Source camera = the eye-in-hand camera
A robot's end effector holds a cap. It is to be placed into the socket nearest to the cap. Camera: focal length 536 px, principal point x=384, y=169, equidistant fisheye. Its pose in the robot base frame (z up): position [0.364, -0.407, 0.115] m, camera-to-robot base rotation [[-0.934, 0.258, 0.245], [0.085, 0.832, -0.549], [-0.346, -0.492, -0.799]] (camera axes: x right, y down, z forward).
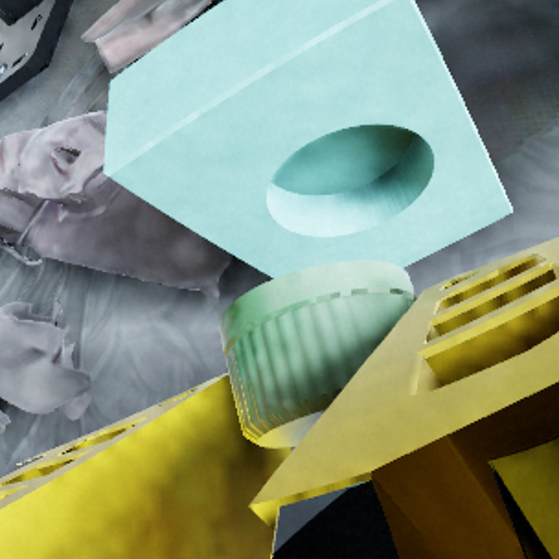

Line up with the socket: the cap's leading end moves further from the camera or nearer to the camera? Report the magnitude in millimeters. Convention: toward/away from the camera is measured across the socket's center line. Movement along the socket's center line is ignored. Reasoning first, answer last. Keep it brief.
Leading end at x=316, y=310, socket at x=352, y=186
Gap along the axis ≈ 22.0 mm
Pushed straight in, it lands at x=285, y=193
Its miss has a component of 12.7 px nearer to the camera
Scale that way ≈ 3.49 px/mm
Offset = 12.7 / 3.49 = 3.6 mm
=> 3.6 mm further

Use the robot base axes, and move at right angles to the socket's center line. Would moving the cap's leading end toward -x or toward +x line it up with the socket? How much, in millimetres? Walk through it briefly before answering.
Move to the right ≈ 11.3 mm, along [-0.93, -0.22, -0.29]
Move further from the camera ≈ 3.6 mm, along [0.28, 0.07, -0.96]
x: 11.3 × -0.93 + 3.6 × 0.28 = -9.5 mm
=> 9.5 mm -x

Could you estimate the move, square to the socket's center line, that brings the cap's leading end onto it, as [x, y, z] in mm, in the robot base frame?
[-9.5, -2.2, -6.8]

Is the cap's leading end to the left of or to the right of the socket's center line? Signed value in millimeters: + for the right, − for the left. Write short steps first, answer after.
Leading end at x=316, y=310, socket at x=352, y=186
Gap along the axis ≈ 22.0 mm
Pushed straight in, it lands at x=285, y=193
Its miss has a component of 66.1 px to the left
Scale that way ≈ 5.87 px/mm
Offset = 66.1 / 5.87 = 11.3 mm
=> -11.3

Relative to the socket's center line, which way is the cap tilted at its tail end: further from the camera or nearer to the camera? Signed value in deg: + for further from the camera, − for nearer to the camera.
2

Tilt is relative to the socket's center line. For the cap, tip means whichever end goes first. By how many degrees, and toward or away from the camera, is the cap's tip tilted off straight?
2 degrees, toward the camera.

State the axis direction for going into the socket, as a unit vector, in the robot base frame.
[0.23, -0.97, 0.00]

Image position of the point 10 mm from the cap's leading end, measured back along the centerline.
x=335, y=374

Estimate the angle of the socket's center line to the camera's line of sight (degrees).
54

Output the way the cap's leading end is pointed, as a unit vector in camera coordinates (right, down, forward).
[-0.32, -0.77, 0.55]

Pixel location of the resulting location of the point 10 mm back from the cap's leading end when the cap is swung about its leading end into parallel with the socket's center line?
x=334, y=373
